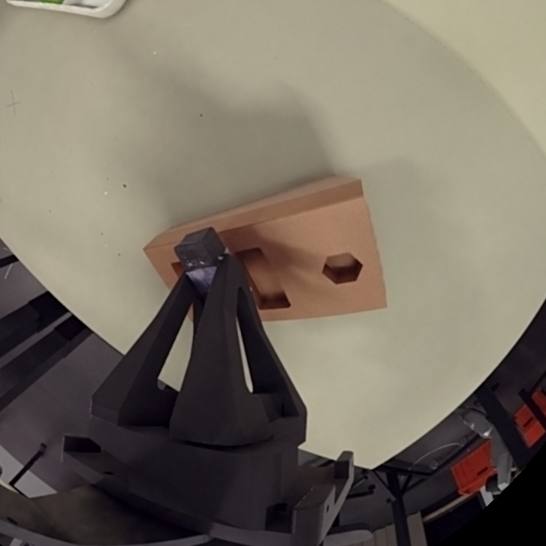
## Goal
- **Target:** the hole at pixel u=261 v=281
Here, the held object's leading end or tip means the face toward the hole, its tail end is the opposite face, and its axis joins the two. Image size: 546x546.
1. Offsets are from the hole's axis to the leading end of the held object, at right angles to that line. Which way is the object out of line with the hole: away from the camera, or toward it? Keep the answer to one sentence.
It is out of line toward the camera.
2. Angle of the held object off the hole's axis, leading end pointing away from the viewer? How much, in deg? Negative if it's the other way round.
3
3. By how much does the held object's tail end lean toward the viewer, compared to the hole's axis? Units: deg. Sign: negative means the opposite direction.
3
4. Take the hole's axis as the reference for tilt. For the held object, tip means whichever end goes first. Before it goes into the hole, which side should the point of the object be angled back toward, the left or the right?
It should be angled back toward the right.
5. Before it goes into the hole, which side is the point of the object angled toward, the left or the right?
It's angled toward the left.
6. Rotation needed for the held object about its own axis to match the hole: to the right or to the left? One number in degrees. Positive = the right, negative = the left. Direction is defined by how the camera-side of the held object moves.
0
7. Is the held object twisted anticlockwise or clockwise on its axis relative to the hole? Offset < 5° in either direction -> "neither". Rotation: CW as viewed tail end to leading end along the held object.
neither
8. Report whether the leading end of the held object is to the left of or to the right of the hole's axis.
Left
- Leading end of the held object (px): (219, 263)
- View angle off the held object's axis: 43°
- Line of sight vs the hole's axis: 46°
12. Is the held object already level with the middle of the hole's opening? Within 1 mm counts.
No
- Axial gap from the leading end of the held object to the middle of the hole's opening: 14.6 mm
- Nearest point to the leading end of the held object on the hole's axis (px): (253, 300)
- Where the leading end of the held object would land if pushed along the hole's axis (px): (230, 246)
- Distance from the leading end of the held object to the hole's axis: 26.4 mm
